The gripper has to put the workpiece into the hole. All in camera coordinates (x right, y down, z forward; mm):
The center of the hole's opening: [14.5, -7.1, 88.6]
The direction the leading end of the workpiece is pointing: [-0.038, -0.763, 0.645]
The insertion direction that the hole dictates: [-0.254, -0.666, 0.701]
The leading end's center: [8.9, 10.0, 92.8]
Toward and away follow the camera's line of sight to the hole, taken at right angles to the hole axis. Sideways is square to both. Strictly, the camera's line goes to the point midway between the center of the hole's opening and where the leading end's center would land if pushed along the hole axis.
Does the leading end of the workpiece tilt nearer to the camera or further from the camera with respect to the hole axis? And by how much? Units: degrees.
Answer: 1° nearer
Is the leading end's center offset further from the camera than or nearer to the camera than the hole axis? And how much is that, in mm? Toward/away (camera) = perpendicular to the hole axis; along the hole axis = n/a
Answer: 10.9 mm further
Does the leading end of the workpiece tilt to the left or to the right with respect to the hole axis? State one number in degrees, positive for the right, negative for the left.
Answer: 14
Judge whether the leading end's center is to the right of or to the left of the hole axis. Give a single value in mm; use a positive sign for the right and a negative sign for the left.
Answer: -13.1
